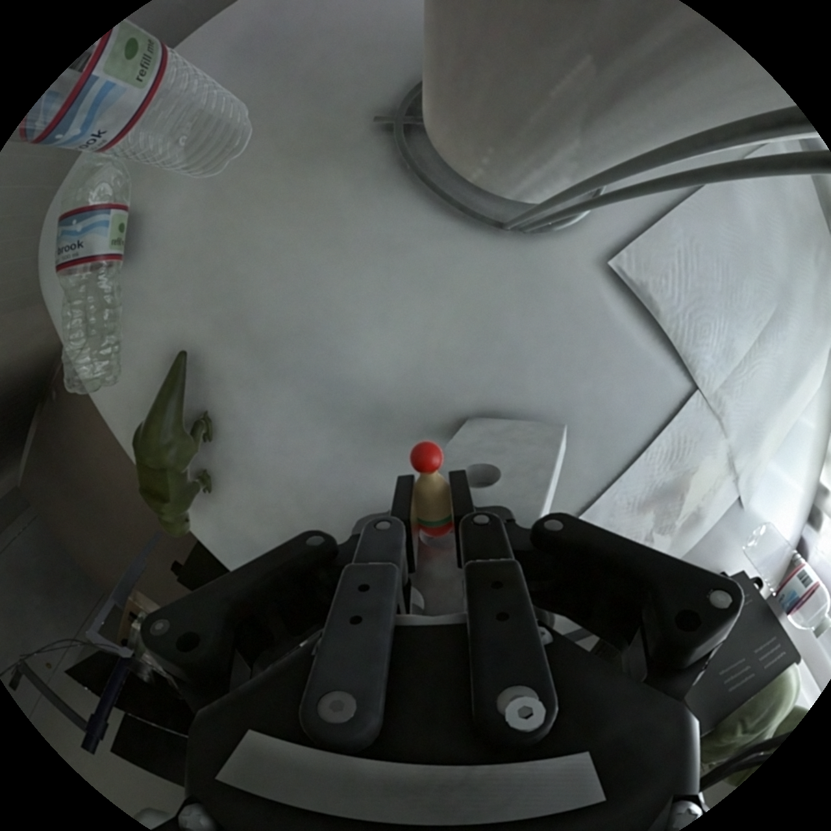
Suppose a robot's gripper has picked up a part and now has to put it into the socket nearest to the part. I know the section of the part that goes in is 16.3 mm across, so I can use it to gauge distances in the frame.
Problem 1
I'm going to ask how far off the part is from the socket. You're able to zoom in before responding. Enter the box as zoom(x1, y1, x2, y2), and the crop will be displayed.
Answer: zoom(380, 410, 530, 560)
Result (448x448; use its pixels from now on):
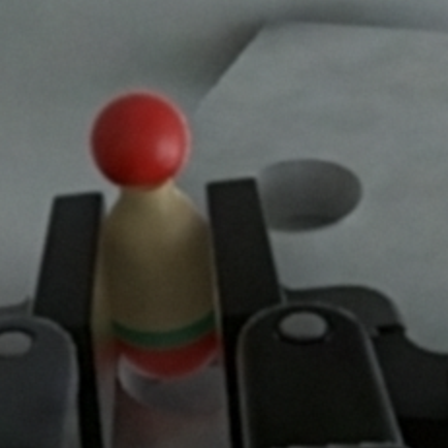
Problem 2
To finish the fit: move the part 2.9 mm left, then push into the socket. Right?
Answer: Not yet. That move goes the wrong way. Move the part 2.9 mm right. Then slide it straight in.
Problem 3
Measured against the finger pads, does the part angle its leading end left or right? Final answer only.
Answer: Right
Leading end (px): (172, 350)
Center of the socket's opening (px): (195, 358)
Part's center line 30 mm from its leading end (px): (143, 169)
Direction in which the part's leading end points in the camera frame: [0.15, 0.90, 0.41]
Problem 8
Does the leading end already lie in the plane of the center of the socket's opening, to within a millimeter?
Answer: Yes
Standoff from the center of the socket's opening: 0.8 mm
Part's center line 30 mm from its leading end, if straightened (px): (140, 167)
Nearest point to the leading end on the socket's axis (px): (194, 354)
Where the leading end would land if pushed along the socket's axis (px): (173, 354)
